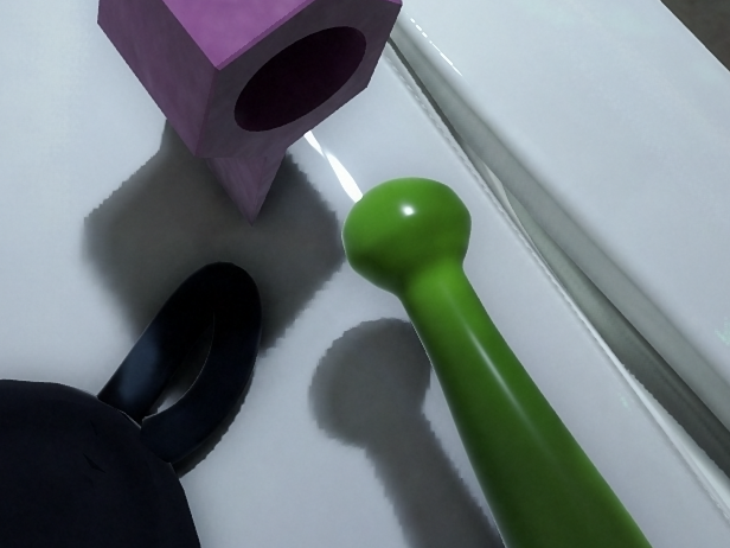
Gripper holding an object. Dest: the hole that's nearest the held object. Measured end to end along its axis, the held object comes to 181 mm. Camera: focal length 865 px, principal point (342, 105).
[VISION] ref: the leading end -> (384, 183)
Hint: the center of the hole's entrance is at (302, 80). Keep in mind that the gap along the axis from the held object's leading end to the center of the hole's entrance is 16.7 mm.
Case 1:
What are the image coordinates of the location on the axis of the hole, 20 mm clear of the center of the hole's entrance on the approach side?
(384, 177)
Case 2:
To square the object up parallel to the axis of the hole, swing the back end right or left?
right
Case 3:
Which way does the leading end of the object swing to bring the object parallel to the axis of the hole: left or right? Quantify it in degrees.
14 degrees left
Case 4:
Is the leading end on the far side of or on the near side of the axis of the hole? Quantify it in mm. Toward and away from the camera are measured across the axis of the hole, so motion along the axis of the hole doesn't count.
13 mm to the far side
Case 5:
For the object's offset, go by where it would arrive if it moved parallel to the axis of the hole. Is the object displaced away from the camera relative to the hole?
Yes
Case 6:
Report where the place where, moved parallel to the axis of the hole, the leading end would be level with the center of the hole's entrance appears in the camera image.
(322, 109)
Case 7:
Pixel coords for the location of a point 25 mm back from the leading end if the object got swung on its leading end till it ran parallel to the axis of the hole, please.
(490, 310)
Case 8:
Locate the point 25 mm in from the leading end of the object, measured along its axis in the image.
(454, 333)
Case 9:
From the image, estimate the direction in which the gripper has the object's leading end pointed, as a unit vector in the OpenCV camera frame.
[-0.38, -0.82, 0.43]
